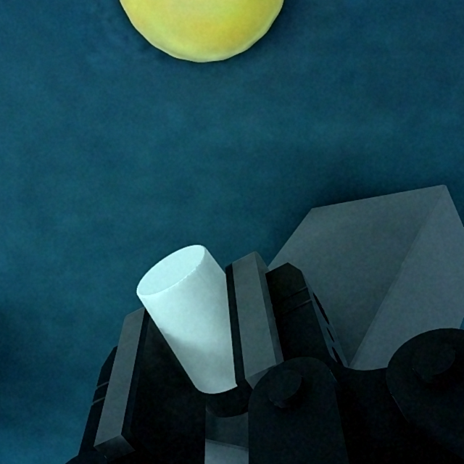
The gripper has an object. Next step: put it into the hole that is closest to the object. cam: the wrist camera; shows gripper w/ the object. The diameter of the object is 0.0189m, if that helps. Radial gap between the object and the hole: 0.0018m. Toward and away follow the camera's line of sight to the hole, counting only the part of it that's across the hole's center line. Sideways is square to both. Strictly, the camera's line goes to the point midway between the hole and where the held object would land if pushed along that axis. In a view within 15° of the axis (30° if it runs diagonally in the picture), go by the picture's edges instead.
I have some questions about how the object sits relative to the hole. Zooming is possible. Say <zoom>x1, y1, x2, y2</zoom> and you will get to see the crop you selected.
<zoom>90, 184, 370, 464</zoom>
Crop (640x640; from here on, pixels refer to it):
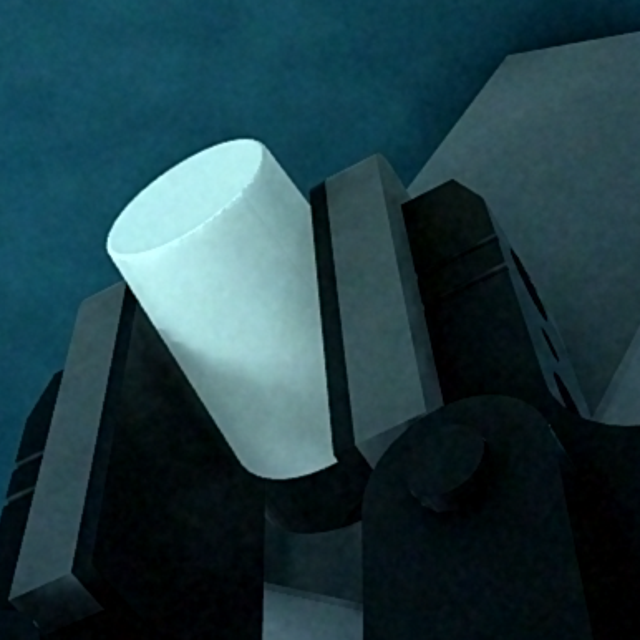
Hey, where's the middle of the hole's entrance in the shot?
[354, 440]
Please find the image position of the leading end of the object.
[327, 400]
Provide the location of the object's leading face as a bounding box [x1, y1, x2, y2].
[238, 328, 418, 481]
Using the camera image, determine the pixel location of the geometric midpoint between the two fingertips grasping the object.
[287, 344]
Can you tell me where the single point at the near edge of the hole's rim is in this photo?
[395, 500]
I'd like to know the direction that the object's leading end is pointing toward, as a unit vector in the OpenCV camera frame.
[0.49, 0.79, 0.35]
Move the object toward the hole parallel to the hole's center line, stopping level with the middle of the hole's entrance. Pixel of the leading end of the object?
[374, 469]
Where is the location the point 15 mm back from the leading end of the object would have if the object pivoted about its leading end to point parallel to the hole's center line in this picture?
[242, 277]
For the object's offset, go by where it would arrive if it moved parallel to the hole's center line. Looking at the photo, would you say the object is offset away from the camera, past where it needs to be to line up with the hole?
No
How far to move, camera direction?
6 mm away from the camera.
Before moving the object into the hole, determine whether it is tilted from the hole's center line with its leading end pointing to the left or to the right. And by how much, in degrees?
0°
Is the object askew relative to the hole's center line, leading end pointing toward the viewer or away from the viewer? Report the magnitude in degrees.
0°
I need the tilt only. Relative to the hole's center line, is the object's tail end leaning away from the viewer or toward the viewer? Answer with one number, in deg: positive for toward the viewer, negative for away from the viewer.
0
